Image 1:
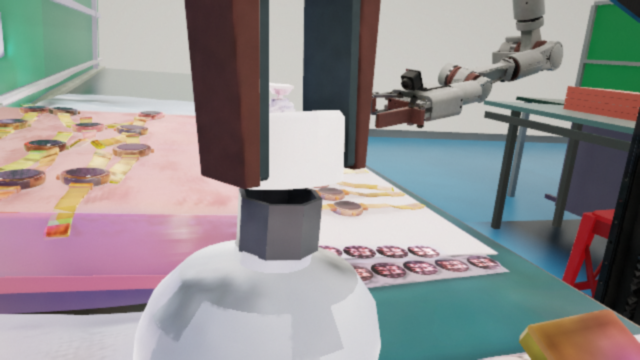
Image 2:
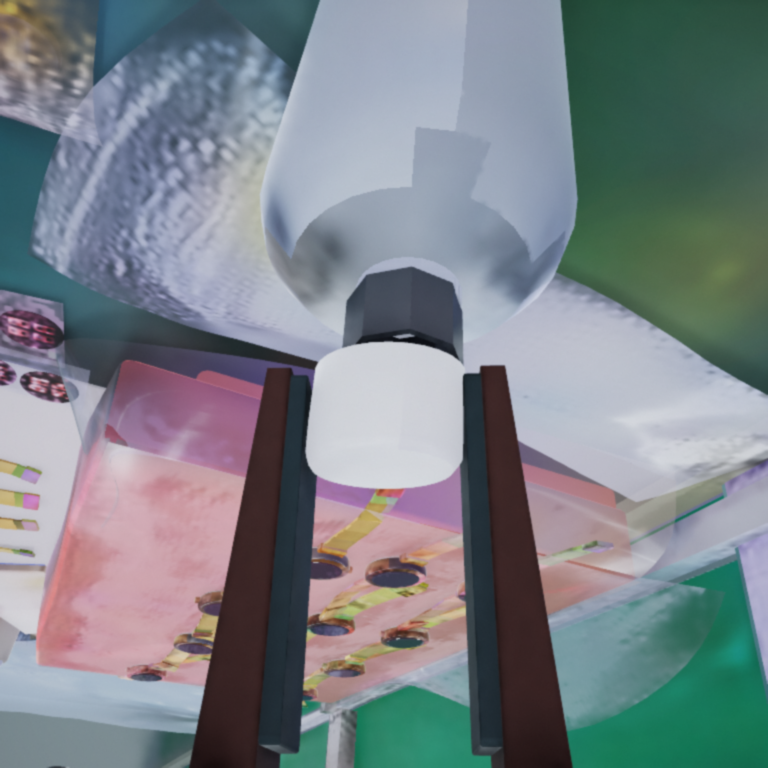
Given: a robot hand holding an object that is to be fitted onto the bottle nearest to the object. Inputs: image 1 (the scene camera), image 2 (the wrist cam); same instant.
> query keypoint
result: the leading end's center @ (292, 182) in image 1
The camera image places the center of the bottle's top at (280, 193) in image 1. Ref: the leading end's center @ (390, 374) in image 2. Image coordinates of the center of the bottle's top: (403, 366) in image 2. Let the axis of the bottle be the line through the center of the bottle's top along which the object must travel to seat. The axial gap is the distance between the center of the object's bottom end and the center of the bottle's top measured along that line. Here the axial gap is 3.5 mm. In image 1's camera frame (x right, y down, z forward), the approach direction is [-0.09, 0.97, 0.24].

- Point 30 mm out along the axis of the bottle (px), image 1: (287, 83)
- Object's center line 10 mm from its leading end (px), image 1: (290, 145)
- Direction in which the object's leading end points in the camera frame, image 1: [0.06, 0.99, 0.11]
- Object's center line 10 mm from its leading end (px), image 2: (389, 425)
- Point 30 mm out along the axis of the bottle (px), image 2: (398, 511)
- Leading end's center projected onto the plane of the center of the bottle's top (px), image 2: (390, 359)
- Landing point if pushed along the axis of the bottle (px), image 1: (291, 194)
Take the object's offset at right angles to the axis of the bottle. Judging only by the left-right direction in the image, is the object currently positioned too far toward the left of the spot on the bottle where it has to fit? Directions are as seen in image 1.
No
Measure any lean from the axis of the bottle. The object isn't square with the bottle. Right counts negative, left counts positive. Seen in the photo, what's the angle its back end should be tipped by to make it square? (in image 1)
-8°
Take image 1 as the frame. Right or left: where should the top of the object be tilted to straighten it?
right
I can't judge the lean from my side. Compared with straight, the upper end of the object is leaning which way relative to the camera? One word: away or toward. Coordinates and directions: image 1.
away
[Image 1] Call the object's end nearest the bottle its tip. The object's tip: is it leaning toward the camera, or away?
toward
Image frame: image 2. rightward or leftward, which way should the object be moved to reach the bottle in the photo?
rightward
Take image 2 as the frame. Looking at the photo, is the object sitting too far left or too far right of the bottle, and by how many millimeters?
Too far left, 2 mm
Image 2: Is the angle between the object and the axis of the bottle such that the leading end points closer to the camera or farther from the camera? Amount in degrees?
11° closer
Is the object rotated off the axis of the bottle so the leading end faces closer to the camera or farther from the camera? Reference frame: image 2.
Closer
